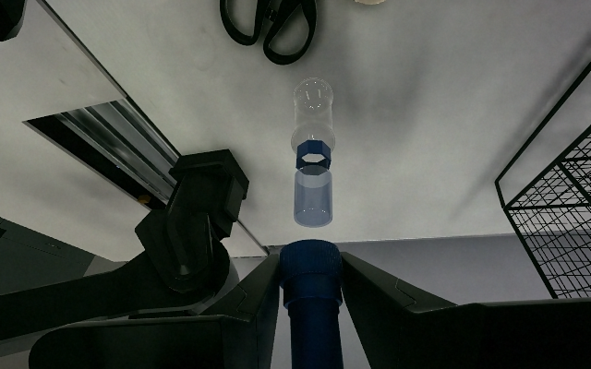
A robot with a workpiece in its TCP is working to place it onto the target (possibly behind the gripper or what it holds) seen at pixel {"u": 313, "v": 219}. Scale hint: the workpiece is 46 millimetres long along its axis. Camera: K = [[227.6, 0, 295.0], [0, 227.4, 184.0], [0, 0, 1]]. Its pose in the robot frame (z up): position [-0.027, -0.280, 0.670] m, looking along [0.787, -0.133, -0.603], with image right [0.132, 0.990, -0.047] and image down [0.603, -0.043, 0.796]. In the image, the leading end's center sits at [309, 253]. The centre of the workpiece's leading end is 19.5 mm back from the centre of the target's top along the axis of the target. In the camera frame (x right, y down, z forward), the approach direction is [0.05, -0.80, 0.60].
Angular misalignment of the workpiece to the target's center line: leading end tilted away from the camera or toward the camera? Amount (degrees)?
away, 5°
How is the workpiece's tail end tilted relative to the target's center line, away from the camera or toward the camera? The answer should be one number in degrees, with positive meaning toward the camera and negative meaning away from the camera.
+5
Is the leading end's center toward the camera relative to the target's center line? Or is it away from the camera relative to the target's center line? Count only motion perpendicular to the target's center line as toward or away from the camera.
toward
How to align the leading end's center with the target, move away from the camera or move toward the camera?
away
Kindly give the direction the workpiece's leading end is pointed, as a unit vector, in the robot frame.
[0.08, -0.09, -0.99]
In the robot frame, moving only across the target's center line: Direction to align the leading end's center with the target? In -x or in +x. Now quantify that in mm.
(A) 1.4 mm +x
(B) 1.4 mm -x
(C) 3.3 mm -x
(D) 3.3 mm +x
D
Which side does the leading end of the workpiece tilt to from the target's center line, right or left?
left
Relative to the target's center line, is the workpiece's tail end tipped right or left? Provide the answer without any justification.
right
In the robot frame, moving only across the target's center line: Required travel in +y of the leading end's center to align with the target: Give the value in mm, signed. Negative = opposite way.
+1.6
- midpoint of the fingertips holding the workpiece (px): [303, 263]
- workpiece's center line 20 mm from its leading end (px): [312, 300]
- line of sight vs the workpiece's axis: 65°
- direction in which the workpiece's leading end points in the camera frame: [-0.03, -0.74, 0.67]
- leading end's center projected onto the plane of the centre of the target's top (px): [309, 216]
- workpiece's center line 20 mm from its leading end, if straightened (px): [308, 301]
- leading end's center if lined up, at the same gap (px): [313, 256]
